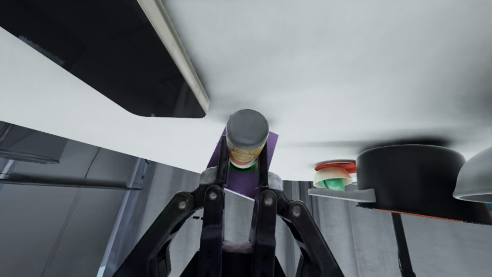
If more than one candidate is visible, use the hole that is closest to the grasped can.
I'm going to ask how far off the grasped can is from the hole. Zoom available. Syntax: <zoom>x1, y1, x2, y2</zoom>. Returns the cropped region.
<zoom>200, 100, 300, 200</zoom>
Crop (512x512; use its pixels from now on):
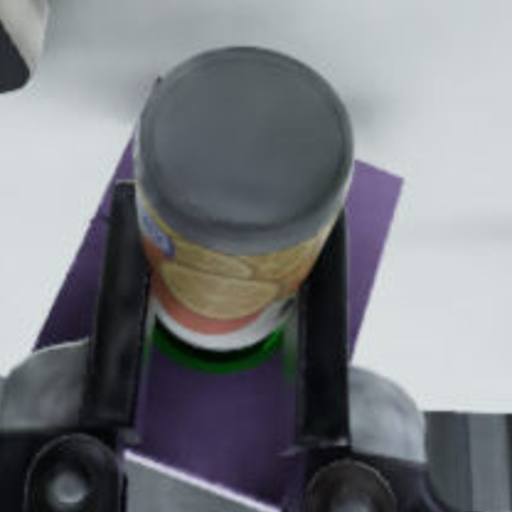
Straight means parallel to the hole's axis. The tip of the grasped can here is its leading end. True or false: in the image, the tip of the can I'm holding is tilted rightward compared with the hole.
True
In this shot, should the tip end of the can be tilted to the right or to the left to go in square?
It should be tilted to the left.
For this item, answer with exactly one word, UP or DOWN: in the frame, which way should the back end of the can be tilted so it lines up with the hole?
DOWN
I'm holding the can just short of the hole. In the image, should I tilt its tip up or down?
Up
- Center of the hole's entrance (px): (219, 285)
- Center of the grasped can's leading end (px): (221, 277)
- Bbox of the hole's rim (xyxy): [142, 213, 292, 363]
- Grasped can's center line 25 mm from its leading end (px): (231, 220)
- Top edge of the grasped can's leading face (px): (221, 209)
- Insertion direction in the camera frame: [-0.19, 0.34, 0.92]
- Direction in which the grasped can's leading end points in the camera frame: [-0.08, 0.44, 0.90]
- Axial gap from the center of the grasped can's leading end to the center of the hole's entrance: 6.4 mm
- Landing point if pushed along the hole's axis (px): (215, 285)
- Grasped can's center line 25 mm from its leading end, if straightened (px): (249, 237)
